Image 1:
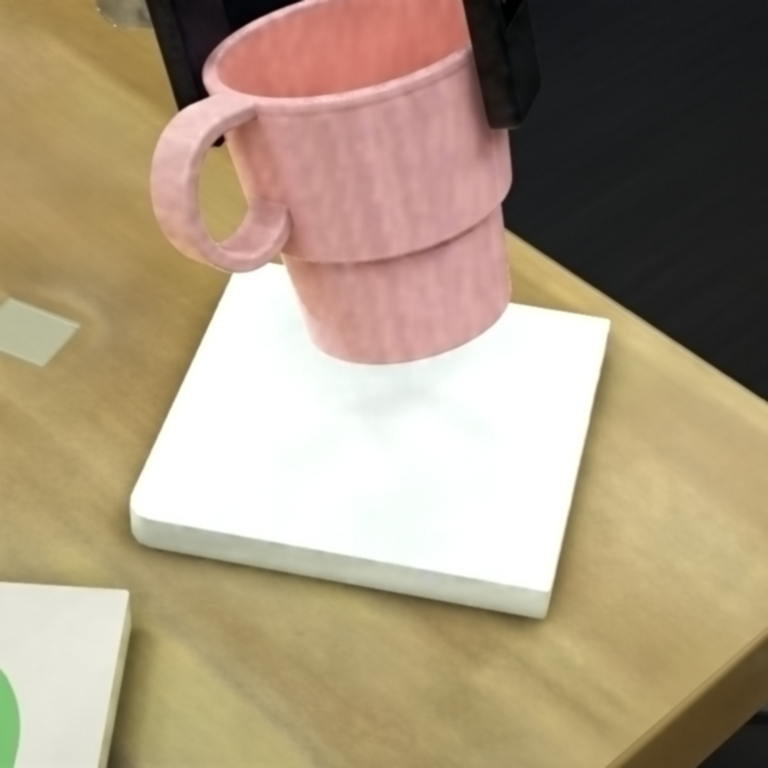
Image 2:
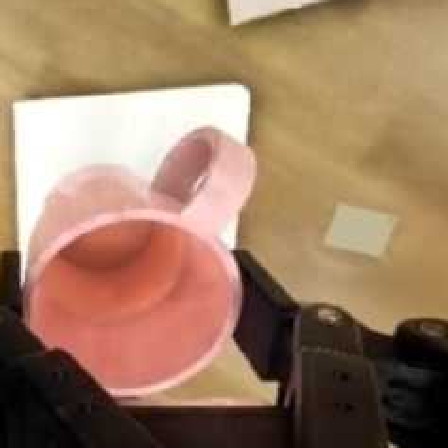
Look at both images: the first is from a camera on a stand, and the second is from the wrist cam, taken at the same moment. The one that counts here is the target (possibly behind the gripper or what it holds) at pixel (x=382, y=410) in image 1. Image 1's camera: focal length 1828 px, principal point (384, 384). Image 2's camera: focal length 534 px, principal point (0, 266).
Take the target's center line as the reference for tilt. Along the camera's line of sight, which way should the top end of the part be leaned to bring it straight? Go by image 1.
Toward the camera

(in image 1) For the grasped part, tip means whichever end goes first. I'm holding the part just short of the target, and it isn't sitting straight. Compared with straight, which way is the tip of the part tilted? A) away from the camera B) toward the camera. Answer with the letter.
B

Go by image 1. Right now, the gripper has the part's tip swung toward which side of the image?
Right

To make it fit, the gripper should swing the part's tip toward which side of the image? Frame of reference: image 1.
Left

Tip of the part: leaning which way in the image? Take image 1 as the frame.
Right

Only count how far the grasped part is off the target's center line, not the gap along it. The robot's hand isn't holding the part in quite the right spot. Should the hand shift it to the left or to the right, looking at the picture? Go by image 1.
It should shift it to the left.
